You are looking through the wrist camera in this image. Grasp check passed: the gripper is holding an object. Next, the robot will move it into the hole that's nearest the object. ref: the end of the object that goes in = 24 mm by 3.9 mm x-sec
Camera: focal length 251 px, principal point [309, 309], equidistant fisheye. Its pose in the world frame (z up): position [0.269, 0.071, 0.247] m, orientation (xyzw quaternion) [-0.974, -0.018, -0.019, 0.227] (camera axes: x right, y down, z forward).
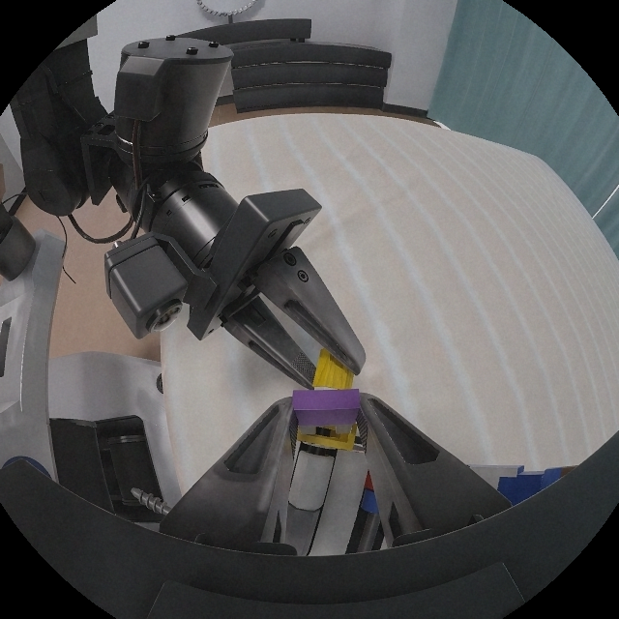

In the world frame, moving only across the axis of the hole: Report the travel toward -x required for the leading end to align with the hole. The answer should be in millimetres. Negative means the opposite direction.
-0.1

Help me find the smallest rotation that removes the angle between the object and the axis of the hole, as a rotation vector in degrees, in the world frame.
[18, 6, 0]

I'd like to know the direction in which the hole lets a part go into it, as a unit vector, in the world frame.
[0.00, 0.00, -1.00]

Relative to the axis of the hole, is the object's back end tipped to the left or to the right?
Left

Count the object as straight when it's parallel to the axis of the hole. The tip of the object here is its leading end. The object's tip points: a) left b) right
b

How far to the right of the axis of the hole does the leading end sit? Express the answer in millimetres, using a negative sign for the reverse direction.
-0.1

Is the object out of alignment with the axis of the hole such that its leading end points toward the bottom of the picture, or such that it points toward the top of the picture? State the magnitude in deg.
17.9 degrees down

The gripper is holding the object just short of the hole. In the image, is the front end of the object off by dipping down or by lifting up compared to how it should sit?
down

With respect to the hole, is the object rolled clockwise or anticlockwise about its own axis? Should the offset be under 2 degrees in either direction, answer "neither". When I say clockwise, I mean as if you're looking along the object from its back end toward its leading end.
Anticlockwise

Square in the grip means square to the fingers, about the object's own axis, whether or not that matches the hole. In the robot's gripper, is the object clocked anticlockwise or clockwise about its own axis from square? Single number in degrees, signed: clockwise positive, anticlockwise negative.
1.6

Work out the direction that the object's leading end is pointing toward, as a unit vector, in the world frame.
[0.10, -0.30, -0.95]

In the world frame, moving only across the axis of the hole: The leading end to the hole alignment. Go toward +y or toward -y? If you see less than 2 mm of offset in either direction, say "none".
none

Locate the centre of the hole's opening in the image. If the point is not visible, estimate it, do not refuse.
[325, 432]

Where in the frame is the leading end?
[325, 432]

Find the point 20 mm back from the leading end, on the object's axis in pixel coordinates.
[325, 419]

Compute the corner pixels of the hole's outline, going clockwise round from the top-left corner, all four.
[303, 421], [349, 430], [347, 442], [300, 433]

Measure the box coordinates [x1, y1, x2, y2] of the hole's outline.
[300, 421, 349, 442]

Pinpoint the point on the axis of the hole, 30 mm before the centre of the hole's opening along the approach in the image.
[333, 434]

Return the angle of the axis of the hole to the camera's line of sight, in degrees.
6.3

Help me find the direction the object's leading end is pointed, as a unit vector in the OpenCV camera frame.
[0.05, 0.69, 0.72]

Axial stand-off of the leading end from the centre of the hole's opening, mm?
Can't tell exactly from nearly end-on: probably 0 to 9 mm. A side view would settle it.

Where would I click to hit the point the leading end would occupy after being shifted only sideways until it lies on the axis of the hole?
[325, 432]

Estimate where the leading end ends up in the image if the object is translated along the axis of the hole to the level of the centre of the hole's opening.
[324, 432]

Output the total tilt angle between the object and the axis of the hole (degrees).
18.7
